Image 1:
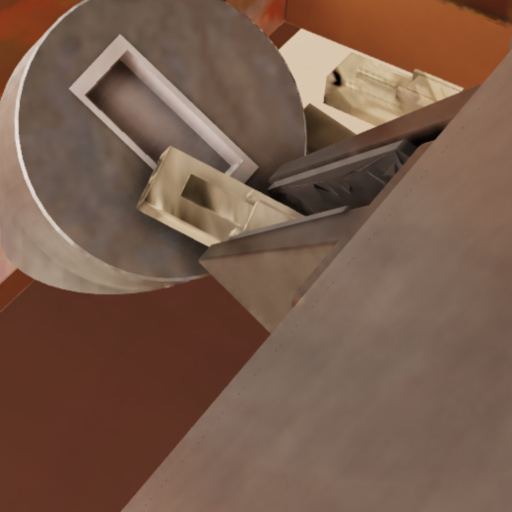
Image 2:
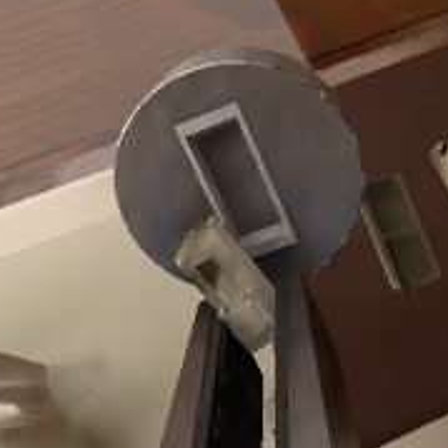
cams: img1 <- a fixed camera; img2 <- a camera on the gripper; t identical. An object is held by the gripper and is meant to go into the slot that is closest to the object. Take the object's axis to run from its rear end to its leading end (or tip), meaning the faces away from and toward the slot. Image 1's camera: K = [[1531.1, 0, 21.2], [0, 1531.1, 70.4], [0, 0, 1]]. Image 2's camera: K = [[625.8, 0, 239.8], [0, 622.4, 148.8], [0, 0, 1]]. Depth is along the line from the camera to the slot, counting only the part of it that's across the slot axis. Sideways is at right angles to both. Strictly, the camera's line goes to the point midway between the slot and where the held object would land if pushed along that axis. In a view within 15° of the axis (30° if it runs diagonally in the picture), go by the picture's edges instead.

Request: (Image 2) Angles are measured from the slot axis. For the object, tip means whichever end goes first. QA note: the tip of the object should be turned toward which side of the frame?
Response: Left
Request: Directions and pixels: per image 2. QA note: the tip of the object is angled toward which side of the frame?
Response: Right
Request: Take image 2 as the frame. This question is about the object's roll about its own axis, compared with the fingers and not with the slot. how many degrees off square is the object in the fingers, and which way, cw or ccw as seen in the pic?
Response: 16° ccw
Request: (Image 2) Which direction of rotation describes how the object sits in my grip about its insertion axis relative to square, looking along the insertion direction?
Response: Counterclockwise
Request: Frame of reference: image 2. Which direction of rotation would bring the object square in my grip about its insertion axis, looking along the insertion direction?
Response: Clockwise
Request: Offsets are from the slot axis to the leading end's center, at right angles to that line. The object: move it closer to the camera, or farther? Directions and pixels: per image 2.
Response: Closer
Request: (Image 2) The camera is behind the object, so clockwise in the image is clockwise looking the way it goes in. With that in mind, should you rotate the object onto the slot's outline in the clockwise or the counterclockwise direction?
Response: Rotate it in the clockwise direction.
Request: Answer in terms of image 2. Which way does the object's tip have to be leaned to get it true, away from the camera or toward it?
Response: Toward
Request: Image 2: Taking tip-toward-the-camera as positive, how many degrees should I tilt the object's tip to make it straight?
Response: 4 degrees
